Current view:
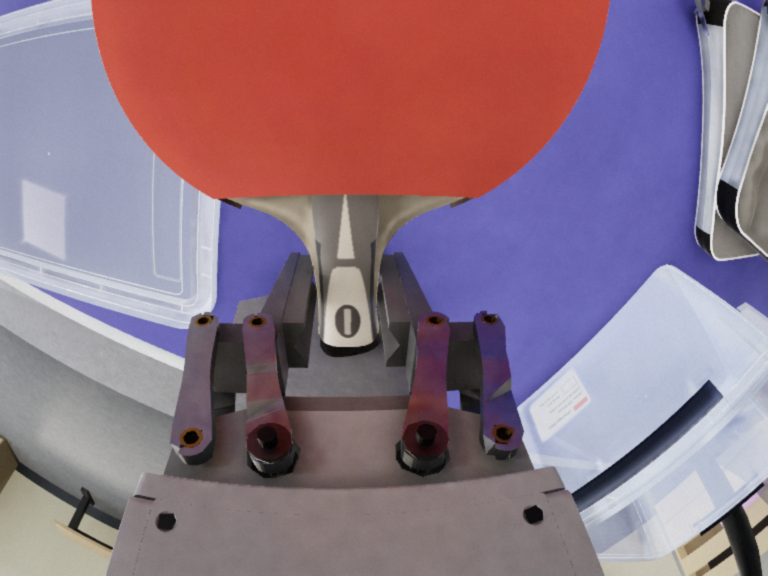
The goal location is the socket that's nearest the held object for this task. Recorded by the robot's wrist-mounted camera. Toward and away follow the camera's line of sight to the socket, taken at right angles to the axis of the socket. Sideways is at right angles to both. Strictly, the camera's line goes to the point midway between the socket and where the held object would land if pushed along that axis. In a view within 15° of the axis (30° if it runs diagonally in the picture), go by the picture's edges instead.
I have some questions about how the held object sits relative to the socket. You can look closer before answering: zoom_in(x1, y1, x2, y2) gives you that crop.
zoom_in(210, 210, 470, 470)
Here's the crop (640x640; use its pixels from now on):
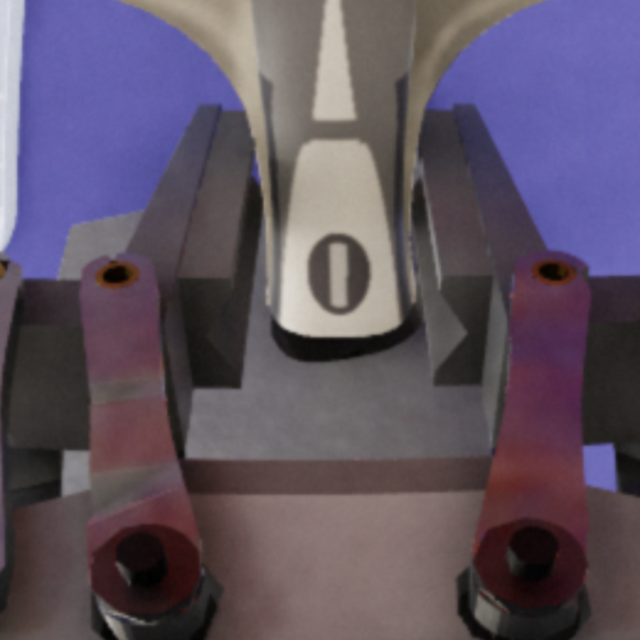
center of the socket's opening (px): (348, 310)
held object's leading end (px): (340, 294)
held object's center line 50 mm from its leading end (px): (336, 155)
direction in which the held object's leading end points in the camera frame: [-0.06, 0.62, 0.78]
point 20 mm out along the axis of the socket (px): (324, 257)
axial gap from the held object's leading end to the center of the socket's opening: 6.4 mm
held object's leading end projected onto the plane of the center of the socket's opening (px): (348, 310)
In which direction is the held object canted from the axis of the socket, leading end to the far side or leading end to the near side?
far side
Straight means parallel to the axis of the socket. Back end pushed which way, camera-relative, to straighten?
Away from the camera.
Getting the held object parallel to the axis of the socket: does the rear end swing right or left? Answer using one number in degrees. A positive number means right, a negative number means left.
-12
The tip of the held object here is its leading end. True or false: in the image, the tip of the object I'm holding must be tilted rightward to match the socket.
True
